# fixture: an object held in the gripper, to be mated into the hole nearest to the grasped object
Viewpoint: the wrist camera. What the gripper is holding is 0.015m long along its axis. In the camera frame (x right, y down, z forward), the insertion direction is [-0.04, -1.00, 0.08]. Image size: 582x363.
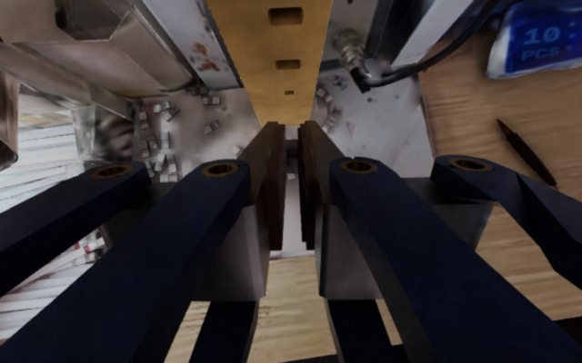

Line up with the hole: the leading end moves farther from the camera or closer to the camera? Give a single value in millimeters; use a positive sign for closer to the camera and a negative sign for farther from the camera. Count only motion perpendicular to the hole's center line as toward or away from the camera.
-3.2
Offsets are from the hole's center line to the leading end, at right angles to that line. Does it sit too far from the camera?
No.
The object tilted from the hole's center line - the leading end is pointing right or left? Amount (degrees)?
0°
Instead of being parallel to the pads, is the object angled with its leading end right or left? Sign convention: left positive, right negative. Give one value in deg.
+1
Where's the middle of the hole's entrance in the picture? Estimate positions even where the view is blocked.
[288, 64]
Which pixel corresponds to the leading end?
[291, 139]
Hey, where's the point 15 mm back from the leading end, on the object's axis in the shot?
[292, 172]
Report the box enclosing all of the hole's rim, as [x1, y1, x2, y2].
[274, 59, 301, 69]
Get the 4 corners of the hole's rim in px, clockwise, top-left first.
[274, 60], [301, 59], [300, 68], [275, 69]
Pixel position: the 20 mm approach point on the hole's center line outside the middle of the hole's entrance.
[289, 105]
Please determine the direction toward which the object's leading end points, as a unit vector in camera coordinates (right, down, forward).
[-0.04, -1.00, 0.00]
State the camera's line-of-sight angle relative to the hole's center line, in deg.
59°
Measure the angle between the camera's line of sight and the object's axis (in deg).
80°
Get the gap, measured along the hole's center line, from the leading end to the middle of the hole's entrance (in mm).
37.2 mm
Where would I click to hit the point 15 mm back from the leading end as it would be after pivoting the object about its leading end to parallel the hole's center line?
[292, 172]
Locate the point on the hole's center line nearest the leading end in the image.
[291, 141]
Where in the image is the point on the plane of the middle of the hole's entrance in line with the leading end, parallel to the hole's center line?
[287, 60]
